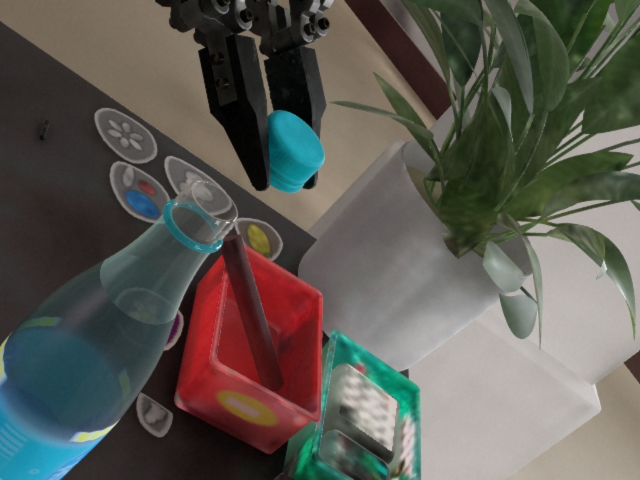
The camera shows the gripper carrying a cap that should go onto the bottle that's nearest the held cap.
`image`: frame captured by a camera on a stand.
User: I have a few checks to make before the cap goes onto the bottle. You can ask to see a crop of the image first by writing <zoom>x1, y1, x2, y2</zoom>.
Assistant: <zoom>140, 100, 320, 280</zoom>
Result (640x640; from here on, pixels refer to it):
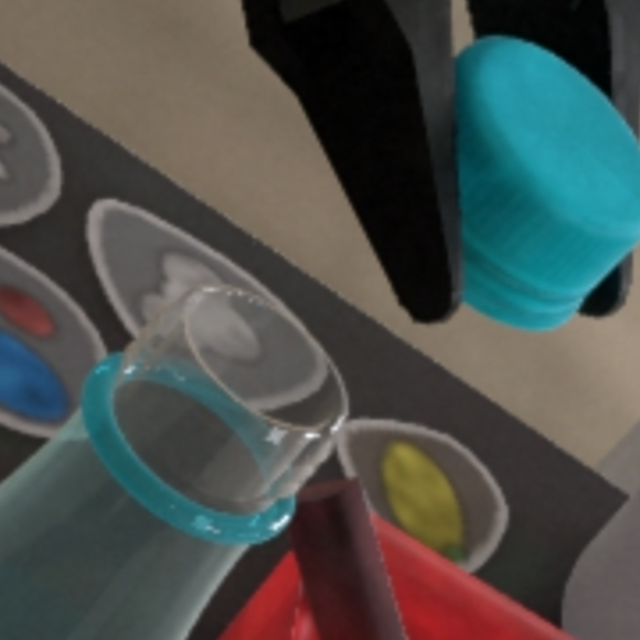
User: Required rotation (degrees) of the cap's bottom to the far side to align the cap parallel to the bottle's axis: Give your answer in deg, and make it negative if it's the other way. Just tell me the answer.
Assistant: -3.6
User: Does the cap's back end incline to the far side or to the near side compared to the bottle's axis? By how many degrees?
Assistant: 3.6° to the near side
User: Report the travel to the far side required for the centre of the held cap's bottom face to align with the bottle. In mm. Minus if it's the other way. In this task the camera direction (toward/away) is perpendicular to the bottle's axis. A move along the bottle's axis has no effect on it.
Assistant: -12
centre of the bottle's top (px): (263, 359)
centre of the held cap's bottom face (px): (471, 222)
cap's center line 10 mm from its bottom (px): (526, 169)
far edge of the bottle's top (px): (297, 321)
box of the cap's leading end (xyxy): [363, 113, 576, 332]
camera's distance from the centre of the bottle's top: 36.4 cm
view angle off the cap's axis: 61.0°
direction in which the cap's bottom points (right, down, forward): [-0.66, 0.56, 0.50]
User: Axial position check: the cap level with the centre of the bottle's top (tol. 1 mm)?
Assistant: no
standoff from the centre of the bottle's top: 26 mm
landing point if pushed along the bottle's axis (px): (347, 365)
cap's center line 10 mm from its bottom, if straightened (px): (522, 163)
